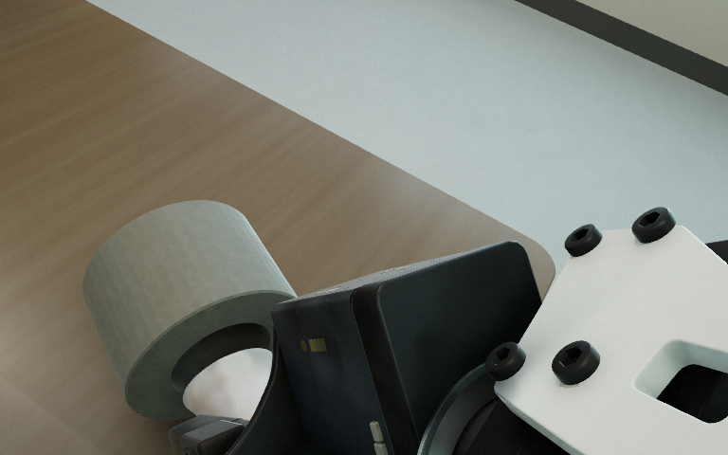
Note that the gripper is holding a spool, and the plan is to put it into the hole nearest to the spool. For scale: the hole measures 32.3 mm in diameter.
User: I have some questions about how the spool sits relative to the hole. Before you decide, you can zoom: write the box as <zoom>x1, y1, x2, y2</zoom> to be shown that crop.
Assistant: <zoom>120, 250, 310, 440</zoom>
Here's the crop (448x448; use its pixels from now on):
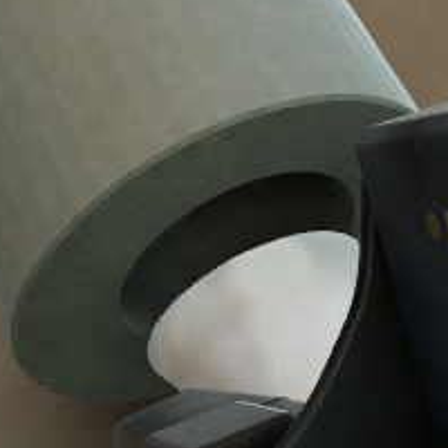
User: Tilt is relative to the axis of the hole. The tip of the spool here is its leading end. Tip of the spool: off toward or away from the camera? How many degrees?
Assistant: Toward, 3°
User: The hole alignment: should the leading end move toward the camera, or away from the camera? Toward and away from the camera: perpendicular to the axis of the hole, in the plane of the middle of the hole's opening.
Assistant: Toward
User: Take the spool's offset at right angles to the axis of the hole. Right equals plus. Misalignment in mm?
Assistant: -1 mm
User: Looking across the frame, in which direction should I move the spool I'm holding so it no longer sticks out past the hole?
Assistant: To the right.
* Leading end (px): [257, 302]
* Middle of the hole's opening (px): [241, 258]
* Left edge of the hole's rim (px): [124, 323]
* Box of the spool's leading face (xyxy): [146, 229, 361, 372]
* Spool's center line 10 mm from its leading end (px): [290, 368]
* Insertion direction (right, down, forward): [-0.52, -0.66, 0.54]
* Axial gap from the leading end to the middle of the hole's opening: 6 mm
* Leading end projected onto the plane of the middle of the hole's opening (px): [238, 266]
